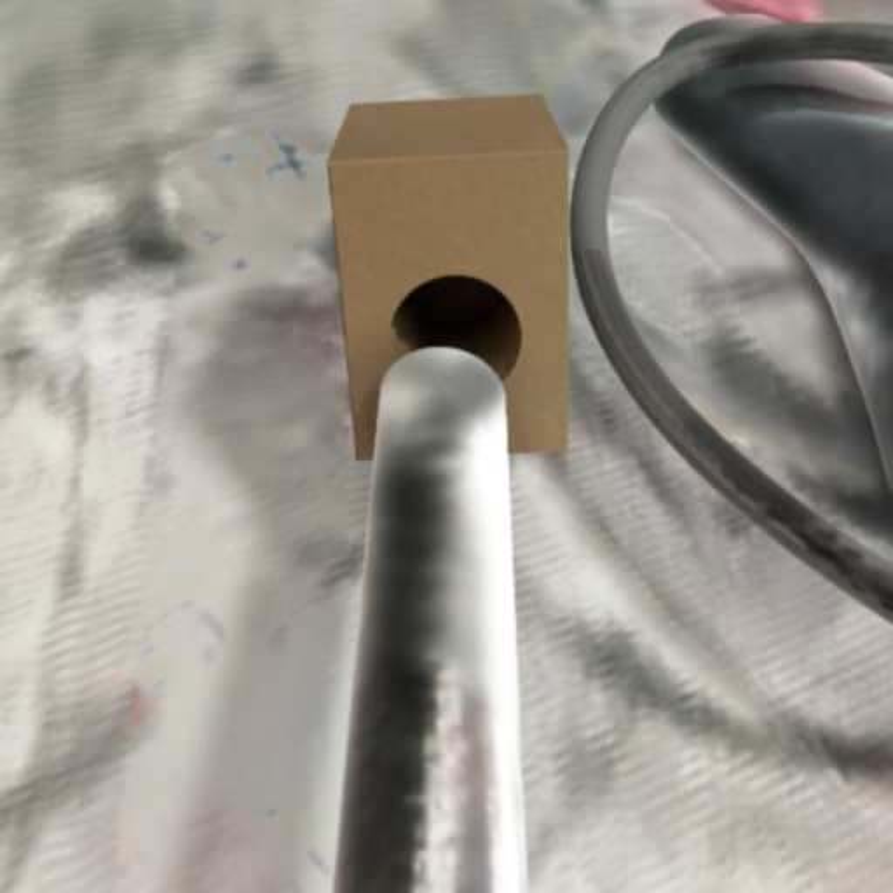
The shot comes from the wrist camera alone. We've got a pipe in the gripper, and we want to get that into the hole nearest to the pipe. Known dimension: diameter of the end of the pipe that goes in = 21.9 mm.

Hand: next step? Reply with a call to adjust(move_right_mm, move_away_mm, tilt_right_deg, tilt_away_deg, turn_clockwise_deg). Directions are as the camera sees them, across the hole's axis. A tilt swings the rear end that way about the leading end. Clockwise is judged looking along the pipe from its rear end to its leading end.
adjust(2.4, -8.6, 2, -14, 0)
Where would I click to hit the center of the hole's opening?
x=455, y=340
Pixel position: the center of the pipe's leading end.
x=442, y=395
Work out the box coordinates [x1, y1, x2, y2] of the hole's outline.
[388, 275, 521, 401]
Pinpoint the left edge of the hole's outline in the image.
x=387, y=341
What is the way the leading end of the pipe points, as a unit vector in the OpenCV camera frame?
[0.01, -0.66, 0.76]
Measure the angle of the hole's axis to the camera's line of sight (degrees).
22 degrees
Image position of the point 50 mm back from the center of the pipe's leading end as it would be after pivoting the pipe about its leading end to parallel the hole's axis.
x=444, y=553
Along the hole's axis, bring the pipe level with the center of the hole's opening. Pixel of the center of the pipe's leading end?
x=442, y=385
